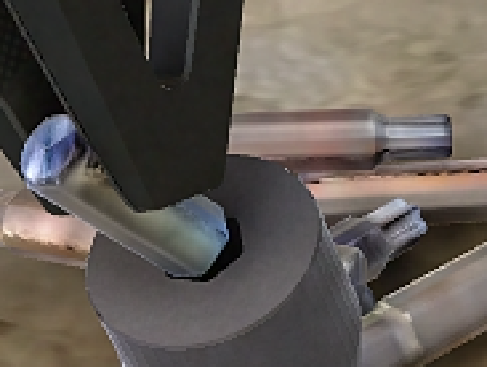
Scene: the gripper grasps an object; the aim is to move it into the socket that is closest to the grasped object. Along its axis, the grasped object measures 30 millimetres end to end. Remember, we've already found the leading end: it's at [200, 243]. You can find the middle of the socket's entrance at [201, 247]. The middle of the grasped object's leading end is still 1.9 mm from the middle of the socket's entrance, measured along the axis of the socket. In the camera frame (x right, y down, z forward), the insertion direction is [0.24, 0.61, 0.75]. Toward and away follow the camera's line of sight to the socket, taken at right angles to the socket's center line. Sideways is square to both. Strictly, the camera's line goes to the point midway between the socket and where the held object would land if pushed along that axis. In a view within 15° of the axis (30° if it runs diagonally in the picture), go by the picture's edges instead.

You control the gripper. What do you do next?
Tilt the object's tail end 24° right, pivoting on its leading end. Move the object 0.9 mm to the far side. Then push it straight in.
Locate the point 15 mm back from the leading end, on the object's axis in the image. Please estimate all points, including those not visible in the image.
[125, 196]
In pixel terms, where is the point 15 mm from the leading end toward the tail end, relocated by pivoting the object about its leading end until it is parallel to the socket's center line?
[165, 172]
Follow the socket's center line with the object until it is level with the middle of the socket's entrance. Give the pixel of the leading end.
[204, 251]
